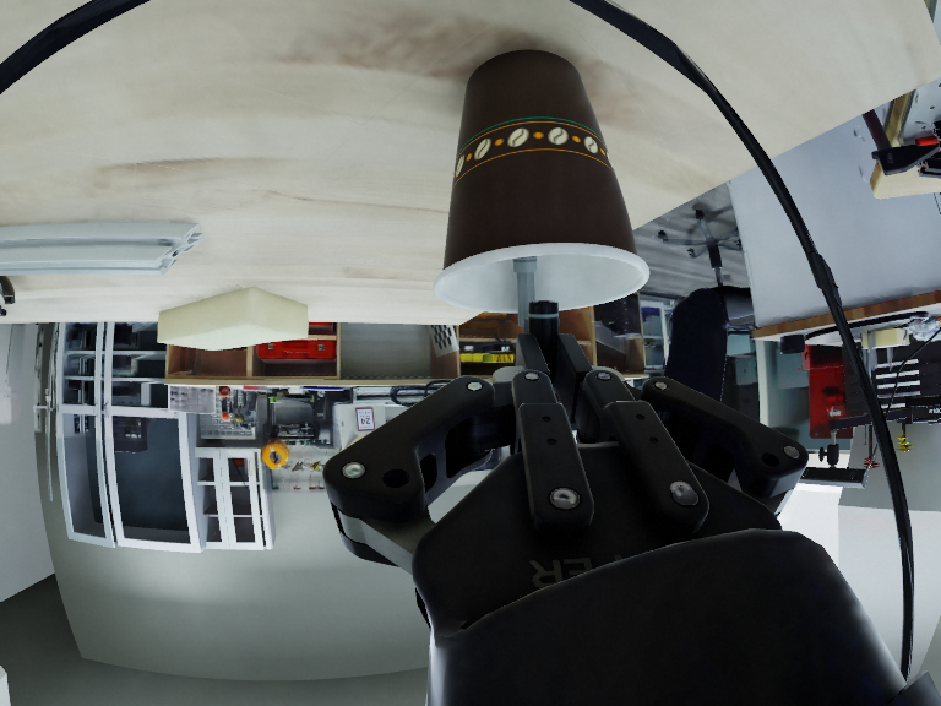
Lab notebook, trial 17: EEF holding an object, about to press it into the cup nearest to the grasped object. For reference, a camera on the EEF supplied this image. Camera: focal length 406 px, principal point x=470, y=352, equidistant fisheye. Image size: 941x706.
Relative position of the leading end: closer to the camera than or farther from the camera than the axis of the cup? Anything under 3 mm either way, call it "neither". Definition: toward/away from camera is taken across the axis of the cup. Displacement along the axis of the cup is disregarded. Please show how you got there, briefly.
Leading end at x=543, y=301, cup at x=542, y=290
Gap along the axis ≈ 3.8 mm
Pushed straight in, it lands at x=542, y=292
Its miss has a component of 2.7 px farther from the camera
Scale that way ≈ 0.62 px/mm
Offset = 2.7 / 0.62 = 4.4 mm
Answer: Farther
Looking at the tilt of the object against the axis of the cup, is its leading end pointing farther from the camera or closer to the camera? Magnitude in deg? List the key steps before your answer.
If it were straight, the object would be seen about 77° from end-on
It's seen about 94° from end-on
Its rear end leans 94 - 77 = 17° farther from the camera, so its leading end points closer to the camera
Answer: 17° closer
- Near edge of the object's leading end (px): x=543, y=302
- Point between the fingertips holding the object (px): x=544, y=354
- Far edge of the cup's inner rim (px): x=543, y=311
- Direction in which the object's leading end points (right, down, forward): [-0.03, -0.98, -0.20]
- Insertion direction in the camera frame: [-0.04, -0.99, 0.12]
